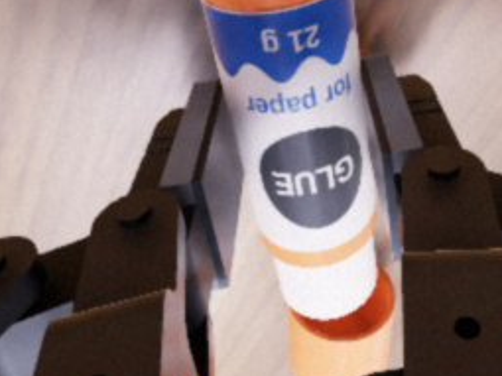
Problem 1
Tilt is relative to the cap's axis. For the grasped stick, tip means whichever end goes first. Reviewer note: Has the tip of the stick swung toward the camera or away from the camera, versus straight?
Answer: The tip has swung 3° away from the camera.
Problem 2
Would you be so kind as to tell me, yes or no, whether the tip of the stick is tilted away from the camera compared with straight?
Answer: Yes
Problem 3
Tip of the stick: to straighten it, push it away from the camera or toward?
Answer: Toward
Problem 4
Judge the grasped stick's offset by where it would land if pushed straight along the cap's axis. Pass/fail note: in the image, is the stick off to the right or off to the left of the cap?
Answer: Off to the left
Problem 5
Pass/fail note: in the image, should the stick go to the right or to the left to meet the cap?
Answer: To the right
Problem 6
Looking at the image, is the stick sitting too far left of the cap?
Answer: Yes
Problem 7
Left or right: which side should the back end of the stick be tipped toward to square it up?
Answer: Right
